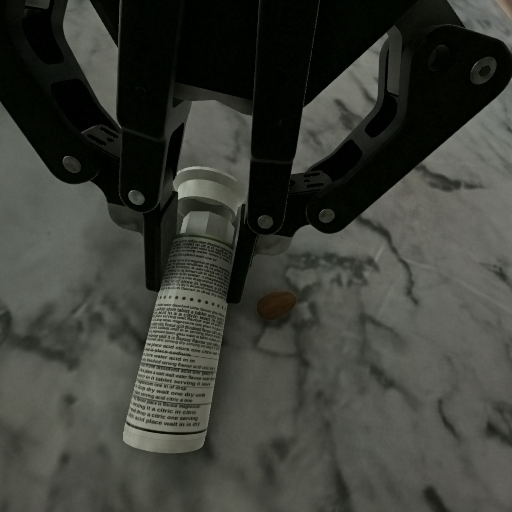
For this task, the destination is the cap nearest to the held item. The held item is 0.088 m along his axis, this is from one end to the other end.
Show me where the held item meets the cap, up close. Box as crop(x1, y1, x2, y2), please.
crop(60, 90, 370, 400)
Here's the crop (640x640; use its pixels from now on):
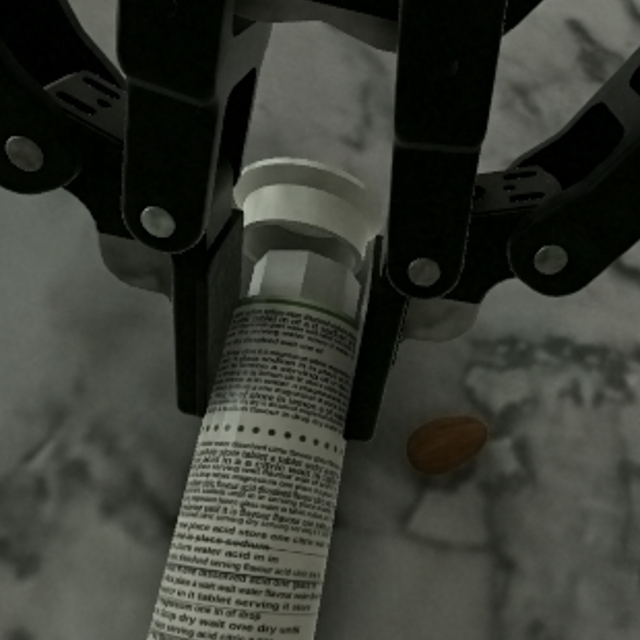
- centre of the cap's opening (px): x=300, y=253
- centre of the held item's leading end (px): x=308, y=275
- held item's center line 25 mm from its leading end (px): x=286, y=380
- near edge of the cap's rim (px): x=305, y=226
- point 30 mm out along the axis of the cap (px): x=274, y=379
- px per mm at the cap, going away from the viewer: 2.0
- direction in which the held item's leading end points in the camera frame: [0.13, -0.93, 0.35]
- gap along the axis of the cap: 4.9 mm
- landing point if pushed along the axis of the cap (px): x=312, y=256
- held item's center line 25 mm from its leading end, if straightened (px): x=287, y=381
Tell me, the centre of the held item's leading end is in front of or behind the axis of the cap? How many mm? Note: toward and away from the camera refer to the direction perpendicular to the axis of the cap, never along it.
0.2 mm behind
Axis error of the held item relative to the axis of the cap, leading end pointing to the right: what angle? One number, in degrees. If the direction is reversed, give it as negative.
1
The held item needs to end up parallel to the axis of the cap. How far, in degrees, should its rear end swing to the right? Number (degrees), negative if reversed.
1
